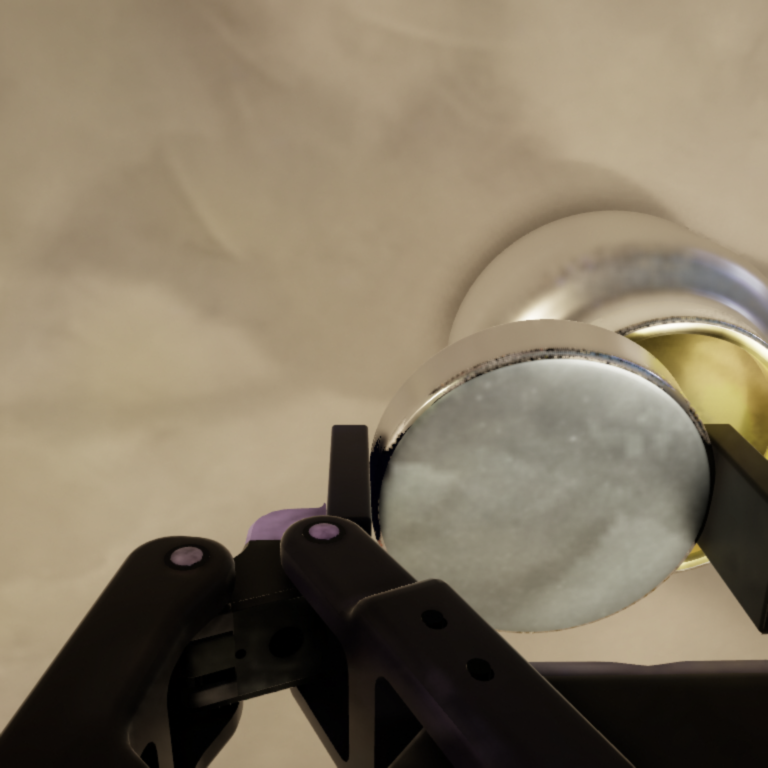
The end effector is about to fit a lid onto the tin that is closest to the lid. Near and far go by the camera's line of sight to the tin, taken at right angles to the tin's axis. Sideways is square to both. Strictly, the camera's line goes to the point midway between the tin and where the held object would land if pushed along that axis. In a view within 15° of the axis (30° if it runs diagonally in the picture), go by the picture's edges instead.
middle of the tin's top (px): (667, 455)
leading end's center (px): (530, 466)
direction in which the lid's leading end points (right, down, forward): [-0.02, -0.46, 0.89]
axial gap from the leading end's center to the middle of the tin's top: 6.2 mm
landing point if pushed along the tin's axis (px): (525, 453)
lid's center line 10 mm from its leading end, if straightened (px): (540, 491)
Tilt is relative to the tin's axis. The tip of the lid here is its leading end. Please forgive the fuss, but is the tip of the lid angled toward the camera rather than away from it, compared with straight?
Yes
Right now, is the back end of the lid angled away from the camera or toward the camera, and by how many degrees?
Away from the camera, 5 degrees
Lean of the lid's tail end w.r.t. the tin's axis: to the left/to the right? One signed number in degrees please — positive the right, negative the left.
-3
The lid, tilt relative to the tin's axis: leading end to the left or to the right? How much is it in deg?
3° right
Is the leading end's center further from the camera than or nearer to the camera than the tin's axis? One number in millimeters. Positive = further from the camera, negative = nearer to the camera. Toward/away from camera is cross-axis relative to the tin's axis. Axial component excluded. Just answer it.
-16.1
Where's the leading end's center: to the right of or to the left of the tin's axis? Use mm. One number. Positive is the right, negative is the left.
-24.5
